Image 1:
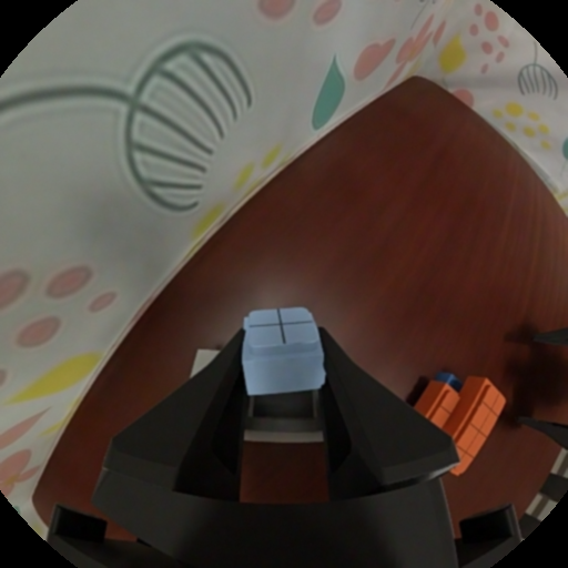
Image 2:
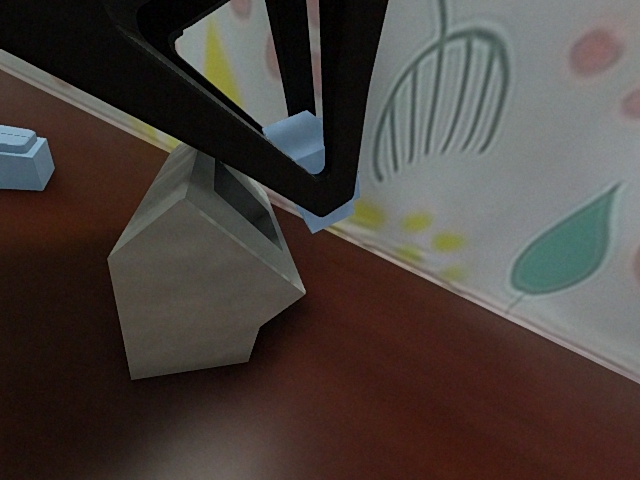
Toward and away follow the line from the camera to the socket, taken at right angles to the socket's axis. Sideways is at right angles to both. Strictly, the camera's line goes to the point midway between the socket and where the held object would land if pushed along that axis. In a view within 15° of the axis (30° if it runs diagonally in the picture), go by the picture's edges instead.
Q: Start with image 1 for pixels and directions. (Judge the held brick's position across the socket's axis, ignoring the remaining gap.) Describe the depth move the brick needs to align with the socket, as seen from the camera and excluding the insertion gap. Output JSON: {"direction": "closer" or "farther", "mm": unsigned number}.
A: {"direction": "closer", "mm": 2.9}
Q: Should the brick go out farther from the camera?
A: No
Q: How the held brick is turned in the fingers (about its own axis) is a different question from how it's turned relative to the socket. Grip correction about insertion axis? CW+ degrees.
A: +6°
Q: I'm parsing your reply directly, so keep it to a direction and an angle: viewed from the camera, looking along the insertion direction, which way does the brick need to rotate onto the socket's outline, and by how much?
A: clockwise 8°
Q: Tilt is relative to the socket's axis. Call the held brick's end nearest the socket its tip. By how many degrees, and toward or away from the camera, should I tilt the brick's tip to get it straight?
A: 15 degrees, away from the camera.
